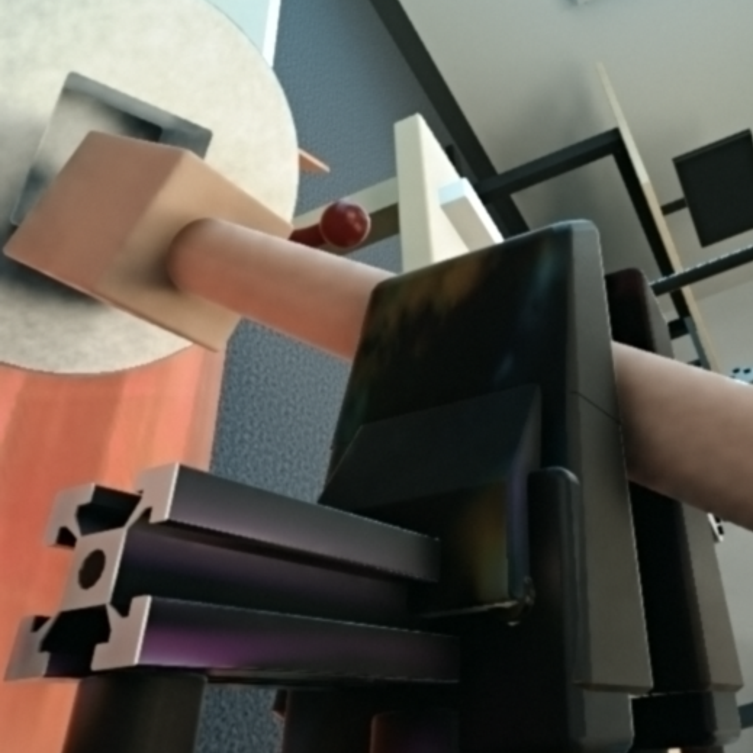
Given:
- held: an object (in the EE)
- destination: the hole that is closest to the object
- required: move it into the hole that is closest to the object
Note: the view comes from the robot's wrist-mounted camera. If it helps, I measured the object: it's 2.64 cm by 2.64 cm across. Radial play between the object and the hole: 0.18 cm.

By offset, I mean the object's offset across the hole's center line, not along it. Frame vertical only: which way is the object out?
Toward the bottom

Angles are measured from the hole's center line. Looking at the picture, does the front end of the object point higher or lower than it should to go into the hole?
higher

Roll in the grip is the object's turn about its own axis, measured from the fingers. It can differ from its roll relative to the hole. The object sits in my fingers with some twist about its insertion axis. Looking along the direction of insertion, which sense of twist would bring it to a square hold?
Counterclockwise

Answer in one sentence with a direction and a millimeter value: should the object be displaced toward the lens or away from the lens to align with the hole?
It should be displaced 1 mm away from the lens.

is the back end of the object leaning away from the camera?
yes

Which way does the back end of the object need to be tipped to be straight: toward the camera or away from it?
The back end needs to be tipped toward the camera.

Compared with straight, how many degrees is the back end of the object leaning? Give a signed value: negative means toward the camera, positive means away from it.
+4°

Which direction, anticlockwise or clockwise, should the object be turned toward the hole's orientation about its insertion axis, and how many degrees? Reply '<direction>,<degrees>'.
anticlockwise,13

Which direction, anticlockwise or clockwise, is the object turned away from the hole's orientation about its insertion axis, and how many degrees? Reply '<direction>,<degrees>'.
clockwise,13

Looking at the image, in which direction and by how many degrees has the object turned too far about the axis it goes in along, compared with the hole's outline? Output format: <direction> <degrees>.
clockwise 13
